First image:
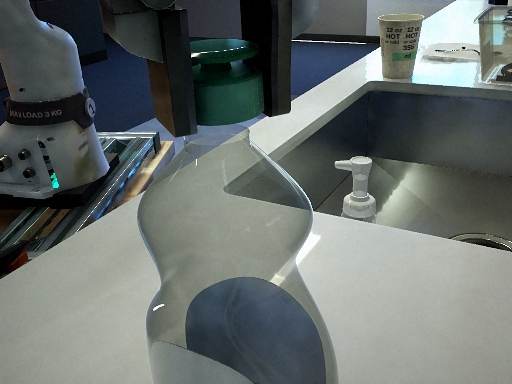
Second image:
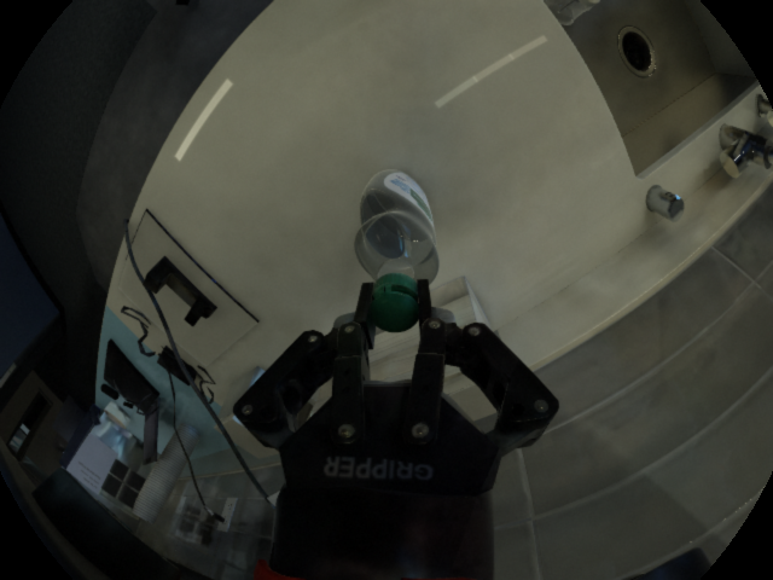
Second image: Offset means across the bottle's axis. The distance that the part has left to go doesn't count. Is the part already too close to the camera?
No
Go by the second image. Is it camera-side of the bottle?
No.
